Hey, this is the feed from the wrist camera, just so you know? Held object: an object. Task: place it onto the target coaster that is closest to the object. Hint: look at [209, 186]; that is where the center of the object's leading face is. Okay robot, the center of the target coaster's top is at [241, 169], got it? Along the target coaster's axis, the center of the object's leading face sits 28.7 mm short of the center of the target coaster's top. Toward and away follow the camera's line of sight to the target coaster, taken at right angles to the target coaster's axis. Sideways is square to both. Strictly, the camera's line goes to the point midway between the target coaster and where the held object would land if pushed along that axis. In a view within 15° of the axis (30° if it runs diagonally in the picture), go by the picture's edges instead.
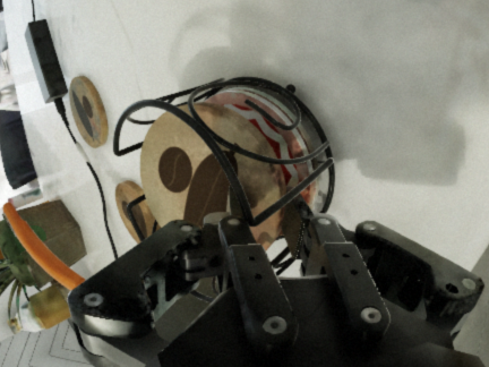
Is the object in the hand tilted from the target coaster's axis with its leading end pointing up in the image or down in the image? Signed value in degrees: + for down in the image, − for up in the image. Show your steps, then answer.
Leading end at [209, 186]
10 mm back along its center line: [199, 192]
If it were straight, that would be at [196, 193]
The difference has a component of 0.0 px up in the image
At about 1.76 px/mm, that's 0.0 / 1.76 = 0.0 mm
Its back end leans asin(0.0 / 10) = 0° that way
Answer: 0
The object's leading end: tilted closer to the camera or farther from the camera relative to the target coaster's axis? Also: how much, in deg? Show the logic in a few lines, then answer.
Leading end at [209, 186]
10 mm back along its center line: [199, 192]
If it were straight, that would be at [196, 193]
The difference has a component of 2.1 px closer to the camera
At about 0.97 px/mm, that's 2.1 / 0.97 = 2.2 mm
Its back end leans asin(2.2 / 10) = 13° that way, so its leading end points farther from the camera
Answer: 13° farther
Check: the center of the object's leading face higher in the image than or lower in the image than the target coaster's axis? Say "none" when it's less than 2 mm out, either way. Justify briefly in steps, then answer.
Leading end at [209, 186], target coaster at [241, 169]
Gap along the axis ≈ 28.7 mm
Pushed straight on, it lands at [240, 167]
Its miss has a component of 1.6 px up in the image
Scale that way ≈ 1.55 px/mm
Offset = 1.6 / 1.55 = 1.0 mm
Answer: none
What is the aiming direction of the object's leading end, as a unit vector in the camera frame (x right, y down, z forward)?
[0.62, -0.22, 0.76]
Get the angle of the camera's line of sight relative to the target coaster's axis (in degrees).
48
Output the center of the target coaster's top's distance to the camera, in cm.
21.0 cm
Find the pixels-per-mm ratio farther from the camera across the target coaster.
1.0
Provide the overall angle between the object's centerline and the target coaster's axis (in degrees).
13
